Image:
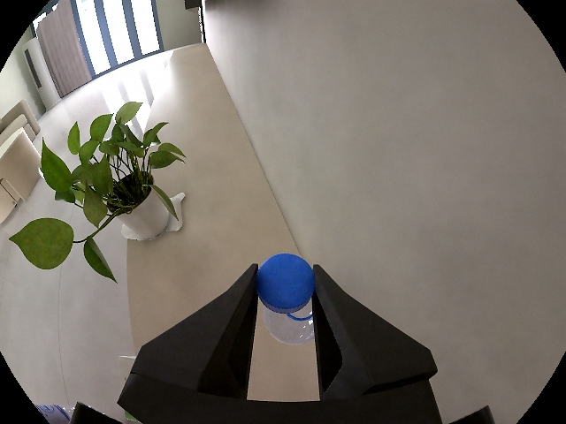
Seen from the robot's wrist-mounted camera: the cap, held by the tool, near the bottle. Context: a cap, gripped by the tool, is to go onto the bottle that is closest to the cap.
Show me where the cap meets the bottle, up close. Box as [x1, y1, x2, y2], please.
[210, 230, 350, 370]
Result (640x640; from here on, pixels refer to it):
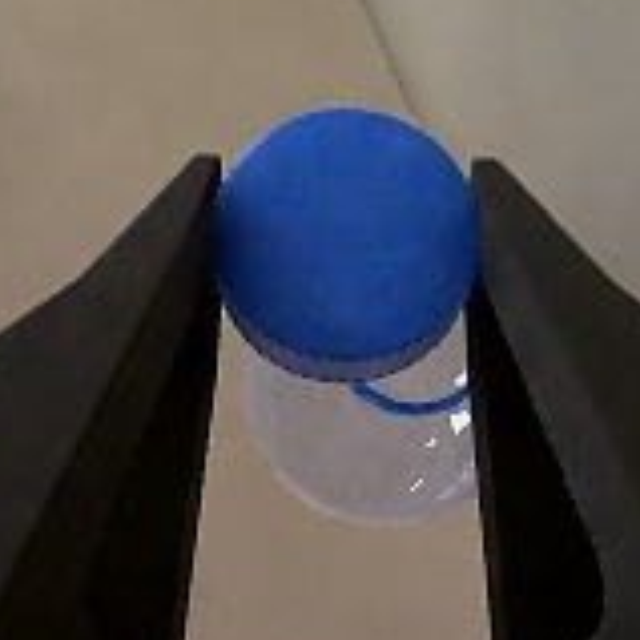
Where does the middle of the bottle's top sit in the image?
[423, 319]
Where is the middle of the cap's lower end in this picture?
[343, 259]
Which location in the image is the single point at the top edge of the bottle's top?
[420, 246]
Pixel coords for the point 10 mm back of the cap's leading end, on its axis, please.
[345, 234]
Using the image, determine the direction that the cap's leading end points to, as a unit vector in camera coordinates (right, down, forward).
[-0.01, 0.58, 0.82]
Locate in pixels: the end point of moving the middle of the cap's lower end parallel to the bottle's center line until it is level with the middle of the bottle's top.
[333, 342]
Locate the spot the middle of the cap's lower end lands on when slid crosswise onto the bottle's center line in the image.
[469, 227]
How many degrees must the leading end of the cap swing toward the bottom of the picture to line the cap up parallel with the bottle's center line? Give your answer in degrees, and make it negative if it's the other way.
0
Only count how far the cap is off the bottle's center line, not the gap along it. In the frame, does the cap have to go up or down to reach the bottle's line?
It has to go up in the frame.
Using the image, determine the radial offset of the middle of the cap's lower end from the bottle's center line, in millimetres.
15 mm
